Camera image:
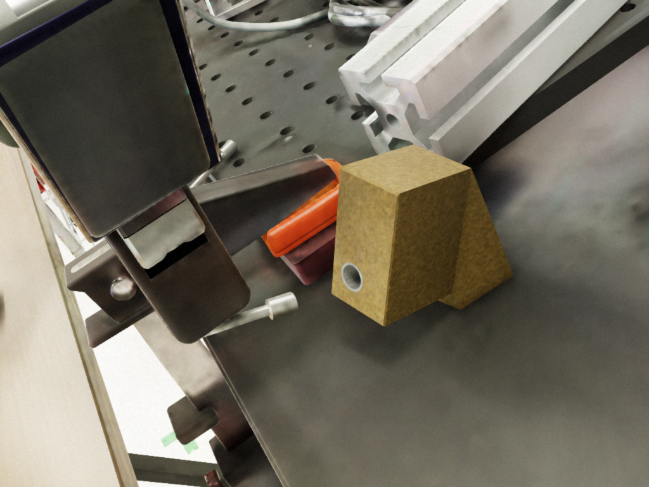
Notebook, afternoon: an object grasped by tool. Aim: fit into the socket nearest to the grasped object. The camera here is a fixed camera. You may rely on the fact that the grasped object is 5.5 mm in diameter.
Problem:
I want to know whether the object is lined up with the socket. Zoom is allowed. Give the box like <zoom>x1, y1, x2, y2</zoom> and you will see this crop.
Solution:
<zoom>180, 190, 390, 400</zoom>
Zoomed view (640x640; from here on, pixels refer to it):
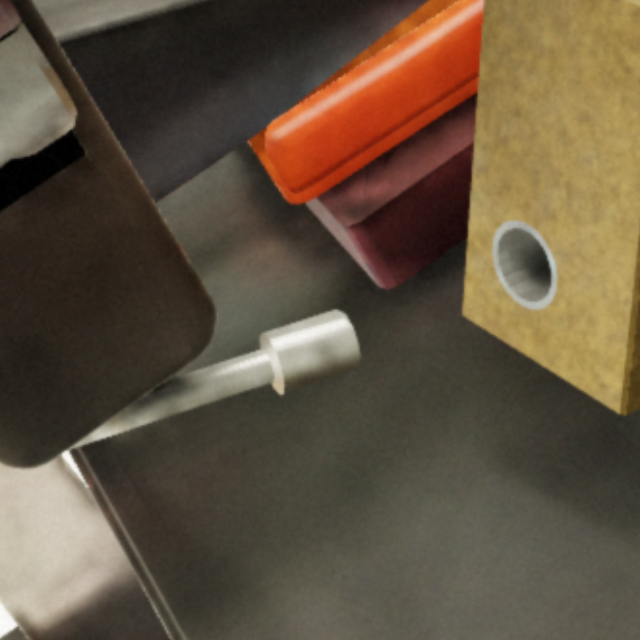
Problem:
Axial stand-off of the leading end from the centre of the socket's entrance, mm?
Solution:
20.8 mm
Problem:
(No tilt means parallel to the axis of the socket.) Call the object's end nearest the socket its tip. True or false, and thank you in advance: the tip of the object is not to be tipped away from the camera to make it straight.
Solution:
False
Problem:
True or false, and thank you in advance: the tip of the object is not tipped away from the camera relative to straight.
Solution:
True
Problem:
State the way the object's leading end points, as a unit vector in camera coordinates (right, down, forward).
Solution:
[0.90, -0.28, 0.32]
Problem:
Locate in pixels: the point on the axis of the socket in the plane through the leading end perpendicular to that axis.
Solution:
x=351, y=338
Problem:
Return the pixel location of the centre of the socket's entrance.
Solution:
x=524, y=265
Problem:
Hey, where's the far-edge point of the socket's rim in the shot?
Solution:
x=502, y=274
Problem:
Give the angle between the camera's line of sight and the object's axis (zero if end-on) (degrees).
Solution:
74°
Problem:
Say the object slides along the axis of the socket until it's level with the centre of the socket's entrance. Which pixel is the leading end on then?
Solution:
x=521, y=265
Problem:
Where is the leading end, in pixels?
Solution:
x=348, y=338
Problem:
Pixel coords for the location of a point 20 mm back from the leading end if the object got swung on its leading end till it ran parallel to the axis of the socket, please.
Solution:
x=161, y=418
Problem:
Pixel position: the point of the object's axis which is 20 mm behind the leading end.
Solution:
x=130, y=410
